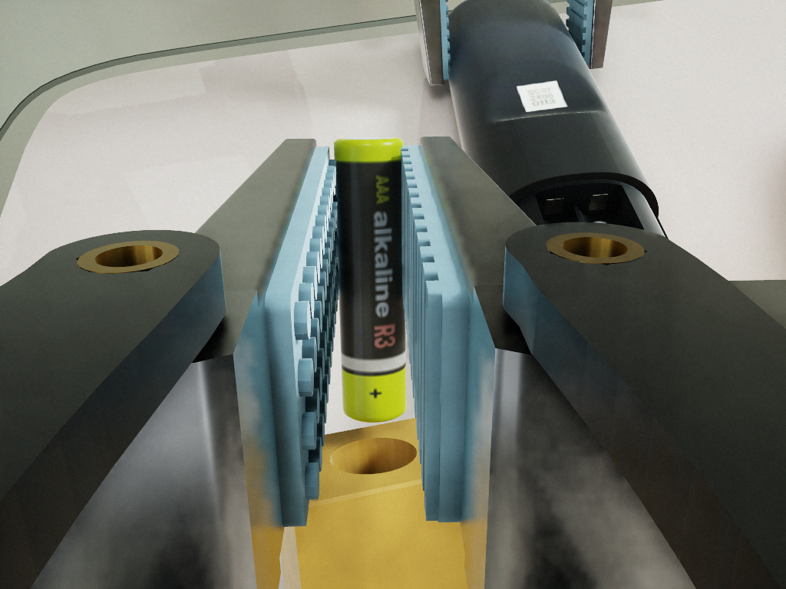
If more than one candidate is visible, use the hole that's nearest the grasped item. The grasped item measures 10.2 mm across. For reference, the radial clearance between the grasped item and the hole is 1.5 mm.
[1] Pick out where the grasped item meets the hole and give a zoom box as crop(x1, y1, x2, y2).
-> crop(200, 210, 540, 550)
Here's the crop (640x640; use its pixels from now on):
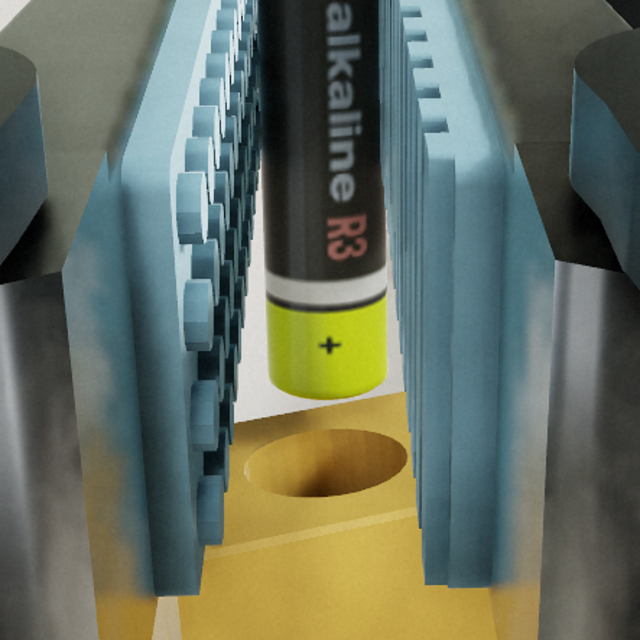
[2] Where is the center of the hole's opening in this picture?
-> (325, 461)
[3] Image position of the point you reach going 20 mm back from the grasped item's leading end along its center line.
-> (323, 164)
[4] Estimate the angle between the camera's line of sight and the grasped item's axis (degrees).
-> 67
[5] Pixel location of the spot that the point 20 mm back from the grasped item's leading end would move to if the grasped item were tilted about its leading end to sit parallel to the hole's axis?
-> (309, 163)
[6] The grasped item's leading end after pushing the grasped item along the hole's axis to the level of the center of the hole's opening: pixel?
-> (331, 424)
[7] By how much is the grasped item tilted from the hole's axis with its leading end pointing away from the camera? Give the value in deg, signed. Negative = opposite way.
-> 3
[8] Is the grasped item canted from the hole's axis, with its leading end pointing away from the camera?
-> yes
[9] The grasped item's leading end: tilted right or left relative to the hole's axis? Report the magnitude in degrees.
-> 3° left
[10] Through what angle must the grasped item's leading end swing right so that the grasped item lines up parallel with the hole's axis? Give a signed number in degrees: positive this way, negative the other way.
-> 3
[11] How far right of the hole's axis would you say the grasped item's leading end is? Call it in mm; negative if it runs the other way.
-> 0.7
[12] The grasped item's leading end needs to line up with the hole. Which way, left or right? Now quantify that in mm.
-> 0.7 mm left
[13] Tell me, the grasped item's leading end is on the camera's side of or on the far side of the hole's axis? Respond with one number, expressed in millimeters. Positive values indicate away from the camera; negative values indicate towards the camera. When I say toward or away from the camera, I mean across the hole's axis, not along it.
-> 7.6
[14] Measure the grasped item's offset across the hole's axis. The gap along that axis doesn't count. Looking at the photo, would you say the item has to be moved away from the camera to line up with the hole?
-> No
